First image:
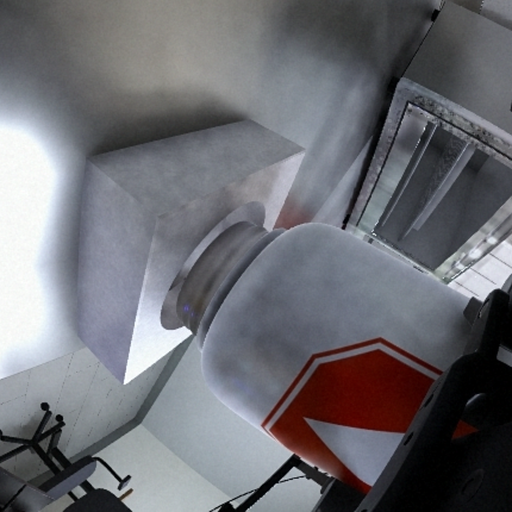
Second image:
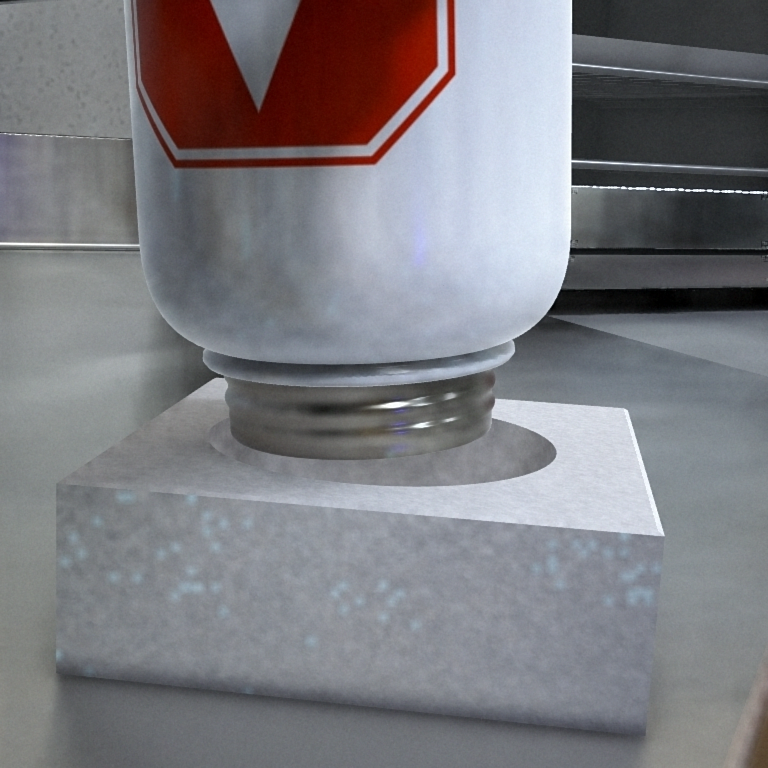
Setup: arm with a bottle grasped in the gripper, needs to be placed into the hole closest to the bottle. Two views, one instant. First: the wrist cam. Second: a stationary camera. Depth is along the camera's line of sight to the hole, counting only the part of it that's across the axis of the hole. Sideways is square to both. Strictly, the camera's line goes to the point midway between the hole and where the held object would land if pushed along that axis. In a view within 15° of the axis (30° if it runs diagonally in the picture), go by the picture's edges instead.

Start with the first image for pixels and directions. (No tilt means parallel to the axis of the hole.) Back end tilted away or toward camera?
toward
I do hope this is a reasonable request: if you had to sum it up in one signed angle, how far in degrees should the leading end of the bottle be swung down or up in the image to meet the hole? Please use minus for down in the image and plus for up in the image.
+2°
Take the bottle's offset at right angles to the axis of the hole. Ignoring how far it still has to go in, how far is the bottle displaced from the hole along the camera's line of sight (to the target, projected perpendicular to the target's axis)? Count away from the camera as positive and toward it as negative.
-7.2 mm
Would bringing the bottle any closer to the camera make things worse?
Yes
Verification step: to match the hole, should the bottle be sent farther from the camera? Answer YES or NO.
YES
